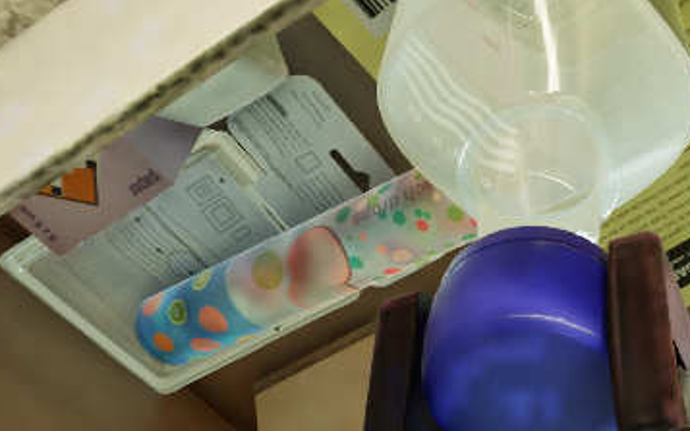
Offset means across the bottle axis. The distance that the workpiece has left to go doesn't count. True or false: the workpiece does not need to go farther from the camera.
False
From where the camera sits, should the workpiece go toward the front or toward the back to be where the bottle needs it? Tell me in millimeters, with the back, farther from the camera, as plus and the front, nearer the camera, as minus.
+13.7 mm
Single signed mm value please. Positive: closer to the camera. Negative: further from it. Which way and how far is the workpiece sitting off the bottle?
13.7
